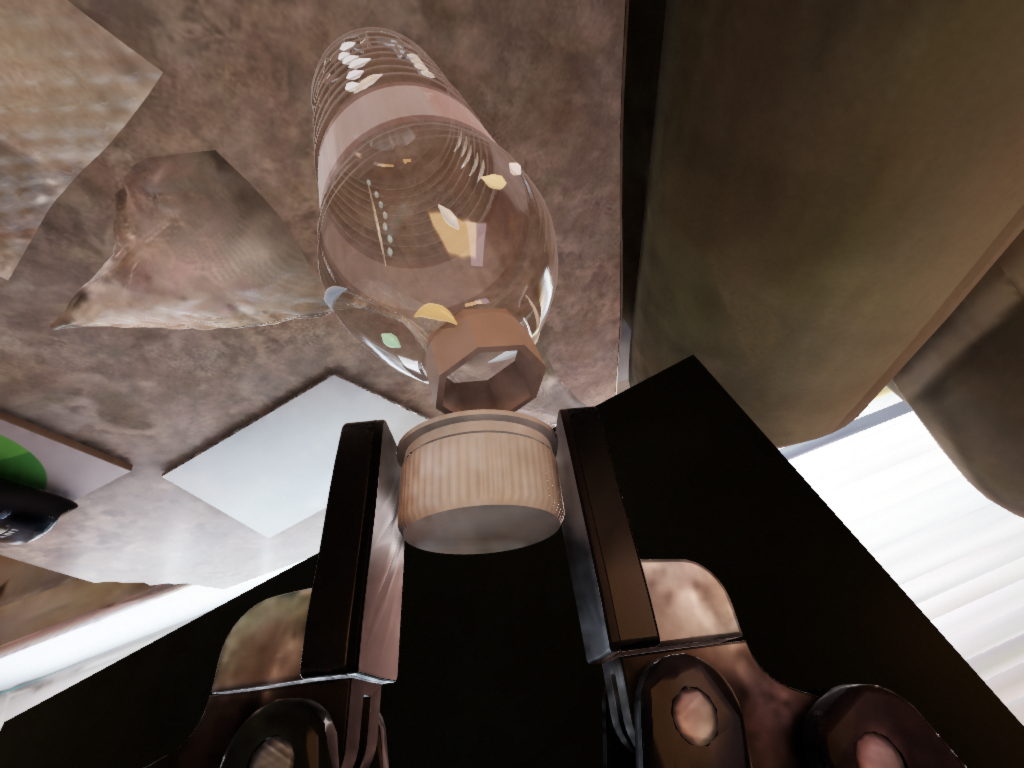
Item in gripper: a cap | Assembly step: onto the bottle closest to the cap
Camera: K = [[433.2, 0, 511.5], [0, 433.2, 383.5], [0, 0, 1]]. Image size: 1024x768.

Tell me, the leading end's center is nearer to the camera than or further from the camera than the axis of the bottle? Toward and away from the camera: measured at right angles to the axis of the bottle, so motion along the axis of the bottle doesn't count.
further
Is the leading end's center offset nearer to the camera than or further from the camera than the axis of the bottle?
further
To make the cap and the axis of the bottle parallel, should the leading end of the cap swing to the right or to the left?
left
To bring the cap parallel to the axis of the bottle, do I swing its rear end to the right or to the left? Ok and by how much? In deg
right, 13°
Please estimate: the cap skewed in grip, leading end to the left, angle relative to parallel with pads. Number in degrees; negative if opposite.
0
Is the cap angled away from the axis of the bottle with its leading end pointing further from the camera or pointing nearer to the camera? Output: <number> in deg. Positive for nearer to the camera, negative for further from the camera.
4
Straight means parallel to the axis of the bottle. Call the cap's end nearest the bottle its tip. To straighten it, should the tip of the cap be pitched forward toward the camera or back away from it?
The tip should be pitched back away from the camera.
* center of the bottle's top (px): [491, 387]
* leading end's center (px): [479, 450]
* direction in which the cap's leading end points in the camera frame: [-0.09, -0.81, 0.58]
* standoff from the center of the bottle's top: 12 mm
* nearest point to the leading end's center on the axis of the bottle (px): [509, 434]
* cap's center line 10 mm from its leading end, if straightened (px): [493, 496]
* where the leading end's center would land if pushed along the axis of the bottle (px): [463, 403]
